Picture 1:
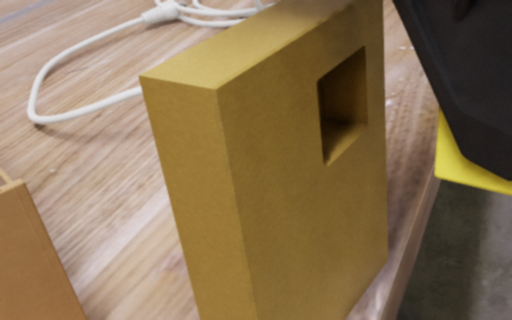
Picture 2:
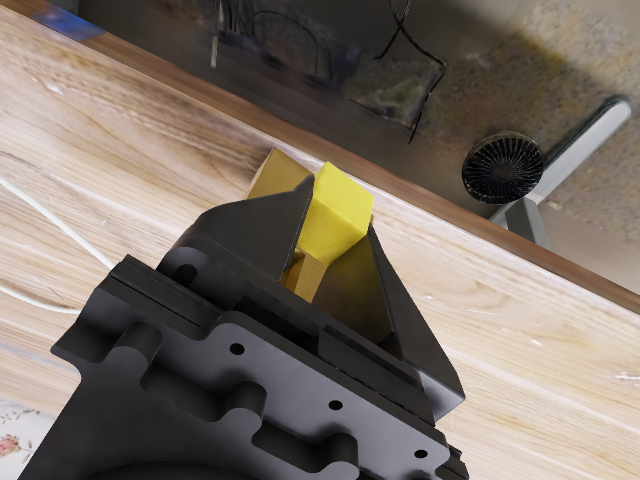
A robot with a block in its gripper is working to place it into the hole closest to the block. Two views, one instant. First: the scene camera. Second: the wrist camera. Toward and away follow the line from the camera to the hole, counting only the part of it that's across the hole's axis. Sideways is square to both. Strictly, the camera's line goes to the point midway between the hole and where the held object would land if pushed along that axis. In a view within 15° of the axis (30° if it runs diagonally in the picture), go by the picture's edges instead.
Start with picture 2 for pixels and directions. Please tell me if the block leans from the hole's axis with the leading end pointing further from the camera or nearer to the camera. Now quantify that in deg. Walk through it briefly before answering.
If it were straight, the block would be seen about 49° from end-on
It's seen about 50° from end-on
Its back end leans 50 - 49 = 1° further from the camera, so its leading end points nearer to the camera
=> 1° nearer

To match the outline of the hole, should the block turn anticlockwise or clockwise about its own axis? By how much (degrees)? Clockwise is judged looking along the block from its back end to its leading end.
3° anticlockwise

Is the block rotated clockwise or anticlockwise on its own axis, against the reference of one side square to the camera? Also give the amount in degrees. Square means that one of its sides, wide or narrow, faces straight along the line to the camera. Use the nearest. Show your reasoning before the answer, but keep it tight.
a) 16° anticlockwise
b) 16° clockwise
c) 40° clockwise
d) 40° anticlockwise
Across its leading end, its midline runs from (286, 214) to (334, 247)
Square to the camera, that would run from (289, 210) to (331, 252)
So it's rolled about 16° anticlockwise
=> a

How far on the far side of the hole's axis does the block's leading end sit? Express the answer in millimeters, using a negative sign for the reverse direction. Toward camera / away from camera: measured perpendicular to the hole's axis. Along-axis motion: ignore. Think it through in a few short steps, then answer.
Picture 2: leading end at (310, 231), hole at (276, 260)
Picture 1: leading end at (454, 112), hole at (344, 106)
Let g be the gap along the axis, d the offset away from picture 2's camera, and s the offset downward in picture 2
s ≈ 1.6 mm
In picture 2 it looks 17.7 mm out along the axis: 0.68 g + 0.73 d = 17.7
In picture 1 it looks -3.2 mm across the axis (down is positive): 0.98 d + 0.18 s = -3.2
Solving: g = 29.9 mm, d = -3.6 mm
=> -3.6

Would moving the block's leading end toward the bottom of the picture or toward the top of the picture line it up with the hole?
up

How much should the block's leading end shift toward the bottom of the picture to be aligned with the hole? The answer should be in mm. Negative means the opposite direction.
-1.6

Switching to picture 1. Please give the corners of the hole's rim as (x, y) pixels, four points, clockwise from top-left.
(316, 80), (365, 44), (368, 127), (323, 170)

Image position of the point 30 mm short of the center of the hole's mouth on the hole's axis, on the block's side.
(455, 125)

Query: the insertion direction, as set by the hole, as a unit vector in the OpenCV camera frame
[-0.80, -0.21, 0.56]

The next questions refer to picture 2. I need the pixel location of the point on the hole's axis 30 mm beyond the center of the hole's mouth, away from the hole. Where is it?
(312, 224)

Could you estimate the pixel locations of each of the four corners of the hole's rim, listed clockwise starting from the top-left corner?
(261, 226), (305, 254), (293, 295), (242, 266)

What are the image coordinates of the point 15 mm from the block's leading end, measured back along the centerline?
(332, 209)

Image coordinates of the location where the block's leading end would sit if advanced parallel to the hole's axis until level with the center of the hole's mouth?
(275, 266)

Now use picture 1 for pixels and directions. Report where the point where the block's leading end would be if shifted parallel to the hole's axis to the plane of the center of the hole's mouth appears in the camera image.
(343, 94)
